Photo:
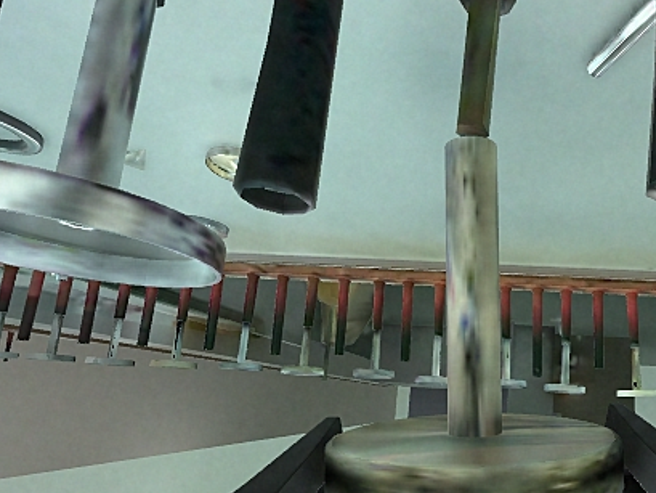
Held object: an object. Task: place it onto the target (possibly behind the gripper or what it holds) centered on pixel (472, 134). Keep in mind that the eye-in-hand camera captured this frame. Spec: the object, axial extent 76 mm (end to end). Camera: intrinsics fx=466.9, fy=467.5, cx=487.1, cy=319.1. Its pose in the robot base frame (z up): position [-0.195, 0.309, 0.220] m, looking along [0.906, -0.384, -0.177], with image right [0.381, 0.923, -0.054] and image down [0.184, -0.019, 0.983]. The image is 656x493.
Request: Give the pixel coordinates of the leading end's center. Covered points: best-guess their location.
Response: (471, 147)
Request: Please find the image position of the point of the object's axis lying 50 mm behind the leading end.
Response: (474, 359)
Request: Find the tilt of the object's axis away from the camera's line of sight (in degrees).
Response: 66 deg
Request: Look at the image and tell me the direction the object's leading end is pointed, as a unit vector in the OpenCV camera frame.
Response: [-0.02, -1.00, 0.06]
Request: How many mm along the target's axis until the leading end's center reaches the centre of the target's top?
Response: 6 mm
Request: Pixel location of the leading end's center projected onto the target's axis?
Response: (471, 156)
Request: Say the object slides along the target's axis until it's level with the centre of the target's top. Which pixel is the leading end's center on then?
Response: (472, 125)
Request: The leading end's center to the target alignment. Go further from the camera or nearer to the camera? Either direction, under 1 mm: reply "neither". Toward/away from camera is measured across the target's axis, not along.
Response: further
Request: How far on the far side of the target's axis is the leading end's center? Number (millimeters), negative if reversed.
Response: -4
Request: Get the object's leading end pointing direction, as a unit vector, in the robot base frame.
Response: [-0.13, -0.02, -0.99]
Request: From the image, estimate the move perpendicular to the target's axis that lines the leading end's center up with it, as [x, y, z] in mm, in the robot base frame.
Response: [3.4, -1.5, 0.0]
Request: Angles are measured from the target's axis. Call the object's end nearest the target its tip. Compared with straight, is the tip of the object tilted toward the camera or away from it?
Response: The tip is tilted 6° toward the camera.
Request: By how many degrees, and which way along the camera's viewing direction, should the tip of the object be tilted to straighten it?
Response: 6° away from the camera
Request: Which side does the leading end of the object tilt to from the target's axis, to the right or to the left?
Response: left
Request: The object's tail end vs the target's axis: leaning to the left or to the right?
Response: right
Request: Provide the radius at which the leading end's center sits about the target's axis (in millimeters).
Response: 4 mm
